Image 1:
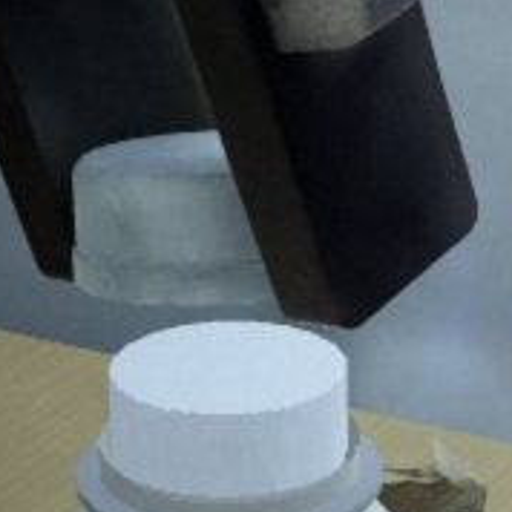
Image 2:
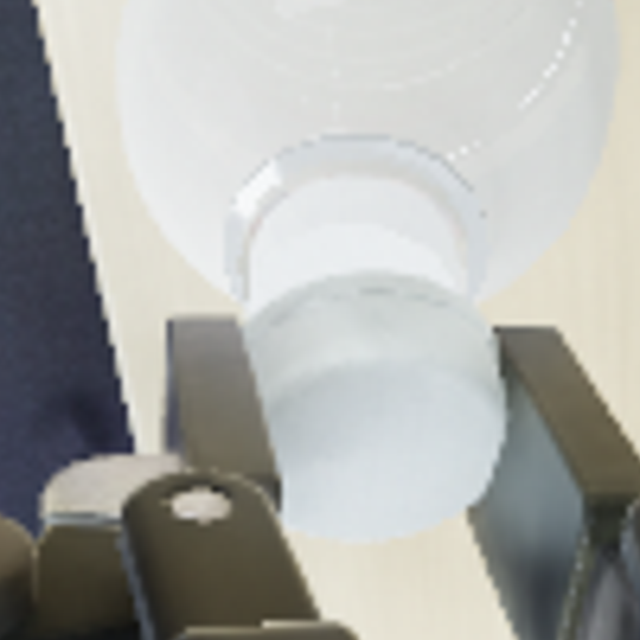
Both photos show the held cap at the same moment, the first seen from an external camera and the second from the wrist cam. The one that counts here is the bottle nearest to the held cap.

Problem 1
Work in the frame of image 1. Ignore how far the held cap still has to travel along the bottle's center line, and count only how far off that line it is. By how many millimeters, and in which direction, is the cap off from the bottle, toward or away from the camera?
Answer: 1.8 mm away from the camera
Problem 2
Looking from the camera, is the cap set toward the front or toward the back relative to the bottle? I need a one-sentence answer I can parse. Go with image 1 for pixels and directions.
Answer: It is set toward the back.
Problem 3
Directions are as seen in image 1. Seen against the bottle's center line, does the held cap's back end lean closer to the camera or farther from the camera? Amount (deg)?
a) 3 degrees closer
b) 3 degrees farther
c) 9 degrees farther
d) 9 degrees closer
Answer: c
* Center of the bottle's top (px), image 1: [229, 364]
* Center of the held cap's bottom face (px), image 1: [228, 271]
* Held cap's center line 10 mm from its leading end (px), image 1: [222, 166]
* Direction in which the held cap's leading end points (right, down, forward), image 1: [0.02, 0.97, 0.24]
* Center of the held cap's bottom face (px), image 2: [358, 374]
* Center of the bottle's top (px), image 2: [351, 312]
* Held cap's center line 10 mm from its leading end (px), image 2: [369, 445]
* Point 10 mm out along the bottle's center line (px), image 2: [348, 370]
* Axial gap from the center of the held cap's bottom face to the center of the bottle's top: 8.7 mm
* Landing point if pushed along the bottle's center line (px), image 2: [360, 323]
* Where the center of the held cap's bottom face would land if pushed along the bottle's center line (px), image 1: [230, 357]
